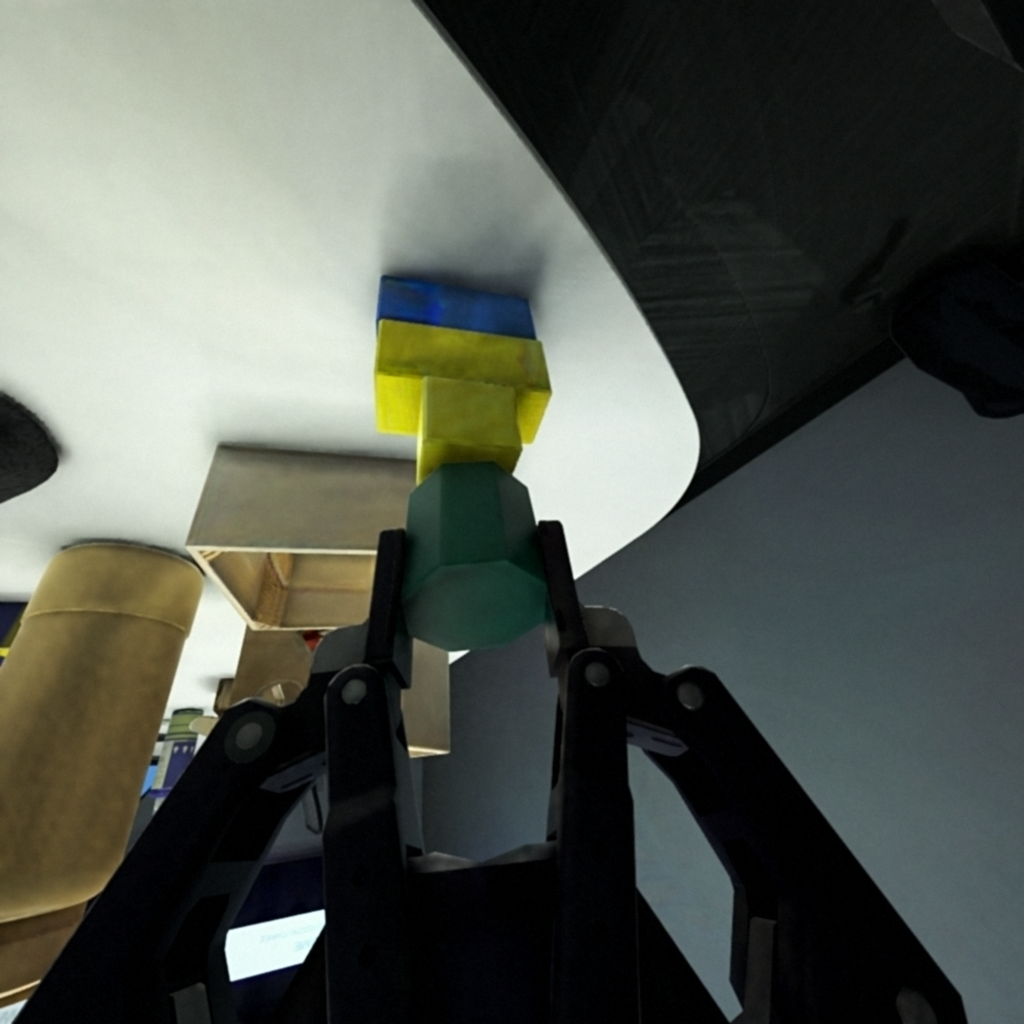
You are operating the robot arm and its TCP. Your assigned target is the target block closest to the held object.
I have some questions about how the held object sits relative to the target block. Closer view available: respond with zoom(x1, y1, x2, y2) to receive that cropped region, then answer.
zoom(360, 390, 640, 670)
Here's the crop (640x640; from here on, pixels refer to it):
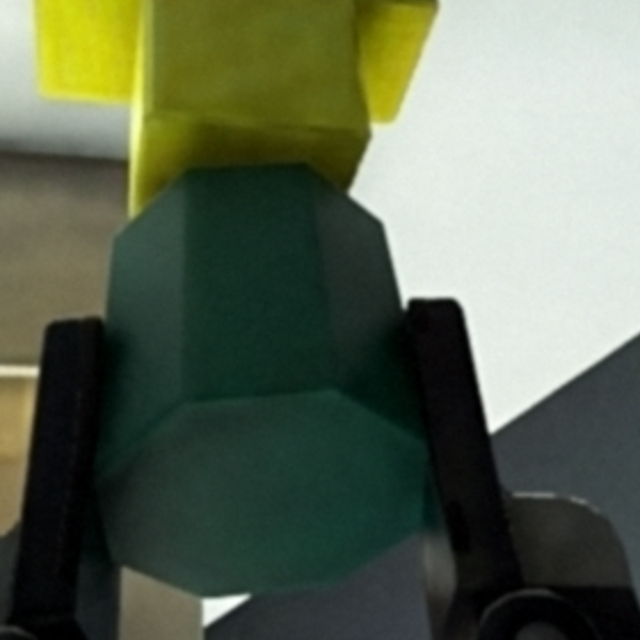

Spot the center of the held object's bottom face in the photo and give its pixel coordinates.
(250, 271)

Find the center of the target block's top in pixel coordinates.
(244, 193)

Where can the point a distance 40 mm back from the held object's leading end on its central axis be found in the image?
(264, 504)

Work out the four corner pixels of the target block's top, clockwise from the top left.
(141, 113), (377, 134), (326, 256), (126, 245)

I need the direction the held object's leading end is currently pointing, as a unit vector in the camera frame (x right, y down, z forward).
[-0.11, -0.66, 0.75]

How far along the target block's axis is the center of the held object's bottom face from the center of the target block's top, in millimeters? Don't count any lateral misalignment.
8.8 mm

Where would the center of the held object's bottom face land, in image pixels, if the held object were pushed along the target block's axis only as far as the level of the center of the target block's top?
(248, 220)

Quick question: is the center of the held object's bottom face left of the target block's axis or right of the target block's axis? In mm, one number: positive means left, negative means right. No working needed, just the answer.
-0.3

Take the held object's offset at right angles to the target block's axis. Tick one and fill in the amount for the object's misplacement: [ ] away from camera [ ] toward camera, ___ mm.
Away from camera, 6.7 mm

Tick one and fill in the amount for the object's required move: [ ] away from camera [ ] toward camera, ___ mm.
Toward camera, 6.7 mm

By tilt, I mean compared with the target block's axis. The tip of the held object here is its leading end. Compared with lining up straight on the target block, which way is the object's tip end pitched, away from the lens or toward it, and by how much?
Away from the lens, 17°
